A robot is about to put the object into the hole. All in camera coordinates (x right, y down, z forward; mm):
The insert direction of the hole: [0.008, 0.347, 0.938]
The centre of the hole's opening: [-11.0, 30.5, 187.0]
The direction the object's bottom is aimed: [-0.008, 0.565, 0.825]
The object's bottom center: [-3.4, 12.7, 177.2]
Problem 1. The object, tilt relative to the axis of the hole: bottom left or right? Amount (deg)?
1 deg left
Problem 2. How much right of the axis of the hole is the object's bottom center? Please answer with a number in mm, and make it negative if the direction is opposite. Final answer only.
+7.7
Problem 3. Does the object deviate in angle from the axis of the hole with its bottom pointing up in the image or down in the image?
down
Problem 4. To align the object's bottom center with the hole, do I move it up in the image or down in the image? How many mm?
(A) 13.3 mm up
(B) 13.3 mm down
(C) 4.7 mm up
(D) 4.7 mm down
B
